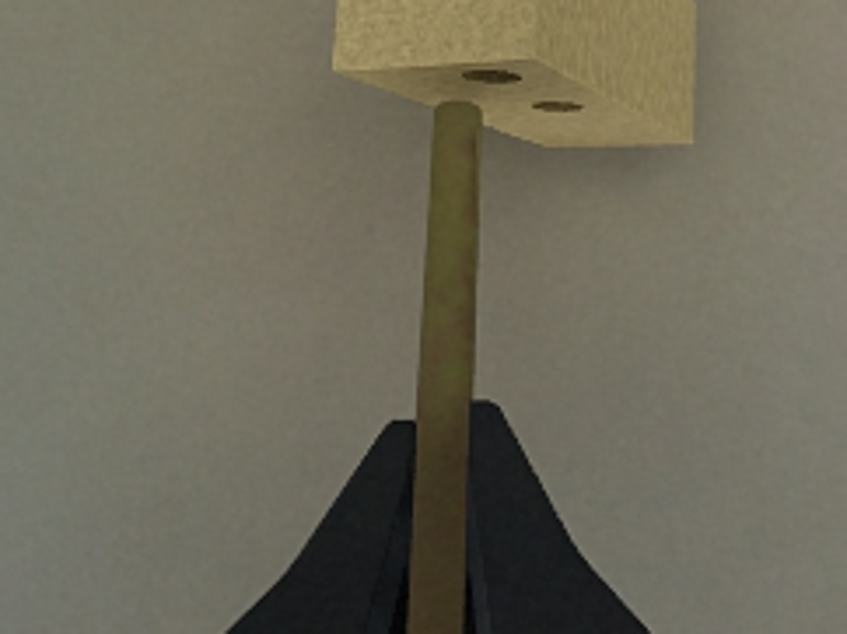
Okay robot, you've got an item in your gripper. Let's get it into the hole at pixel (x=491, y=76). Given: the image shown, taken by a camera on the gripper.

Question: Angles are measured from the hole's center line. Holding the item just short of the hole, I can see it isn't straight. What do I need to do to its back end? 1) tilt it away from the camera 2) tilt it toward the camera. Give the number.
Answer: 1
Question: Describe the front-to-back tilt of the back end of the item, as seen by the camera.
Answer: Leaning toward the camera
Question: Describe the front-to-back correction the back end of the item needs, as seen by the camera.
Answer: Leaning away from the camera
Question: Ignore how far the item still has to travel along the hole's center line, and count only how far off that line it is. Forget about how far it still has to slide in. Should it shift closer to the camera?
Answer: Yes
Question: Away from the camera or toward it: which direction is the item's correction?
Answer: Toward the camera.
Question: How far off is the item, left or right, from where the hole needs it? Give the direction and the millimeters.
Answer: 4 mm left
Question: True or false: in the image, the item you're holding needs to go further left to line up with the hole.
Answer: False
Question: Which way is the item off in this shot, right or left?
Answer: It's off to the left.
